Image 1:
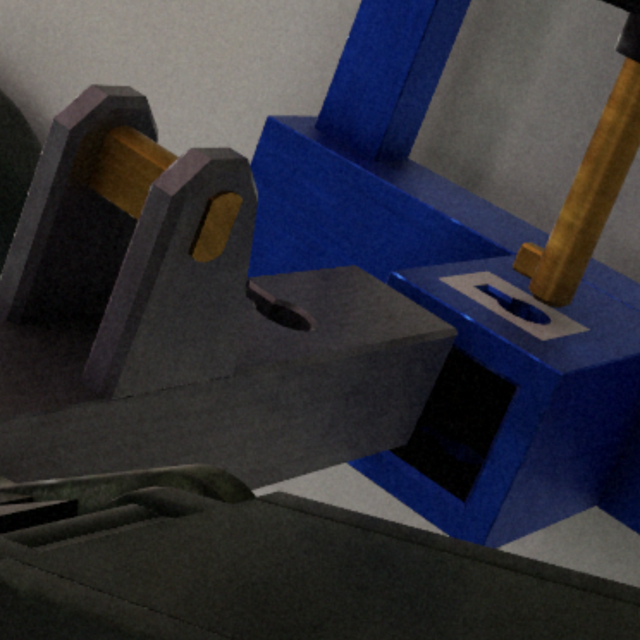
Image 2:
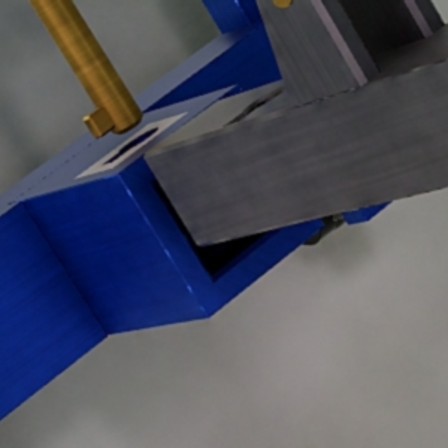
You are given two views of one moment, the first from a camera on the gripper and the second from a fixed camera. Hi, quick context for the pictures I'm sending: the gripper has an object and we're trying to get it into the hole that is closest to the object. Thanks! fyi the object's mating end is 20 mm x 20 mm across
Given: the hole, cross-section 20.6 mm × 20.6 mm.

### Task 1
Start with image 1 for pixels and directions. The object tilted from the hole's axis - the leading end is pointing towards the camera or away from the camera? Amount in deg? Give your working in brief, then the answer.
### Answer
If it were straight, the object would be seen about 34° from end-on
It's seen about 33° from end-on
Its tail end leans 34 - 33 = 1° towards the camera, so its leading end points away from the camera
Final answer: away, 1°
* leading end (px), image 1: (380, 354)
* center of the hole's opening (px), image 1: (433, 411)
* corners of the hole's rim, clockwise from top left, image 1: (404, 316), (517, 387), (462, 508), (355, 433)
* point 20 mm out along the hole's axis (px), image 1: (359, 431)
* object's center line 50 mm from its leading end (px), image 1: (159, 399)
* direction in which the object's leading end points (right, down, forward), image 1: [0.64, -0.06, 0.76]
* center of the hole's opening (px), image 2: (223, 200)
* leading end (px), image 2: (207, 174)
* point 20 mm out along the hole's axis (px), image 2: (278, 187)
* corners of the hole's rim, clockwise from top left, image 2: (153, 183), (233, 122), (292, 217), (213, 279)
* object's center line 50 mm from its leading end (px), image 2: (356, 131)
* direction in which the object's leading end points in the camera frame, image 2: [-0.53, 0.09, 0.85]
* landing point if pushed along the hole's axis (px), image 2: (178, 181)
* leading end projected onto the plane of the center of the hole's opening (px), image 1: (421, 346)
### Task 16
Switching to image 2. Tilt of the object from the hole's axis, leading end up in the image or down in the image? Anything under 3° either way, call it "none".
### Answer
none
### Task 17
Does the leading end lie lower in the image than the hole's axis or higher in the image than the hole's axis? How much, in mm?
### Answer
higher, 5.4 mm
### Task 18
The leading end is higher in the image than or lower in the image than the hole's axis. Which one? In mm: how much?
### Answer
higher, 5.4 mm
